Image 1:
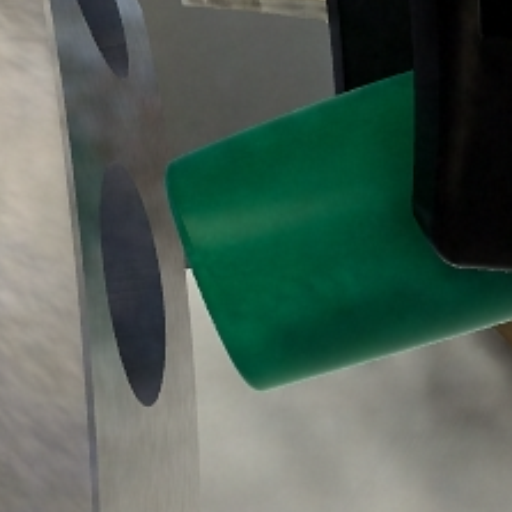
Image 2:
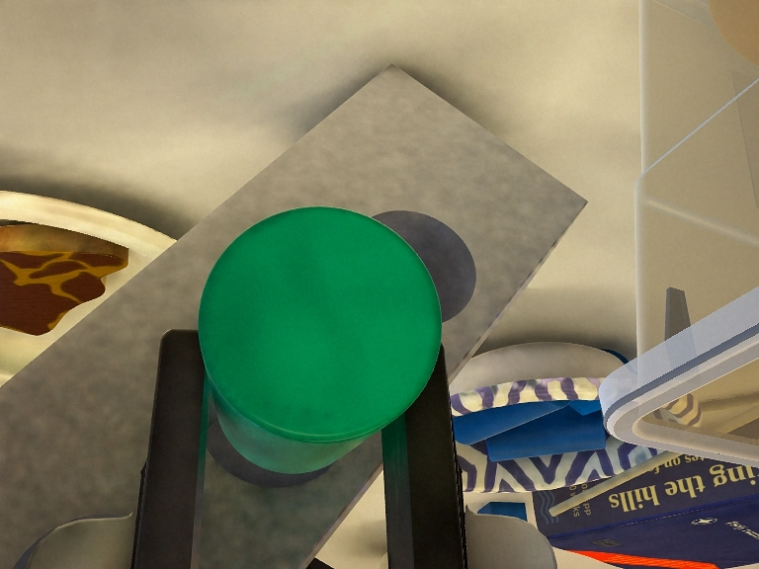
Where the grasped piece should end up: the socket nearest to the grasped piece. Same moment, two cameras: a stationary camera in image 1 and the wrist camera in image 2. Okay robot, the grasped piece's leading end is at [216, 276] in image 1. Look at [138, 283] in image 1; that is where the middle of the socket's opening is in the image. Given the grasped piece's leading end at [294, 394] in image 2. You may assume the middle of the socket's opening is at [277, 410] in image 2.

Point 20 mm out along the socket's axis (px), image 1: [294, 268]
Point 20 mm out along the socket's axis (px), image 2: [289, 368]
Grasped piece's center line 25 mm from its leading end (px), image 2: [302, 372]
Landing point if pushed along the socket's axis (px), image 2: [288, 414]
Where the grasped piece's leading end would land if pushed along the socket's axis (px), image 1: [135, 285]
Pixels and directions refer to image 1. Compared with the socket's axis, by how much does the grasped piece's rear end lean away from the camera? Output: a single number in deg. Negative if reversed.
-4
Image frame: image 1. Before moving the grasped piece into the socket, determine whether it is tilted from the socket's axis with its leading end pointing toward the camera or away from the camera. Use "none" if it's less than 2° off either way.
Away
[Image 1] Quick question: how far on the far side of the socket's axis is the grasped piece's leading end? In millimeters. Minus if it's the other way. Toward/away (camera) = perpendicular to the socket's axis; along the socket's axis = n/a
-2.3
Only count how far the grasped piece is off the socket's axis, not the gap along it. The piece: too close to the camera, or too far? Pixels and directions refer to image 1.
Too close
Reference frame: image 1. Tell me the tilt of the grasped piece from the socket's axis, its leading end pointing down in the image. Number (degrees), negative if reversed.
14
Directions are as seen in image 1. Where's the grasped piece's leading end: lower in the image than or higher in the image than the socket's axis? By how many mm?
0.2 mm lower
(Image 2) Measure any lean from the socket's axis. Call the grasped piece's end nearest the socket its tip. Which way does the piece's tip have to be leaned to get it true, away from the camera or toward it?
Toward
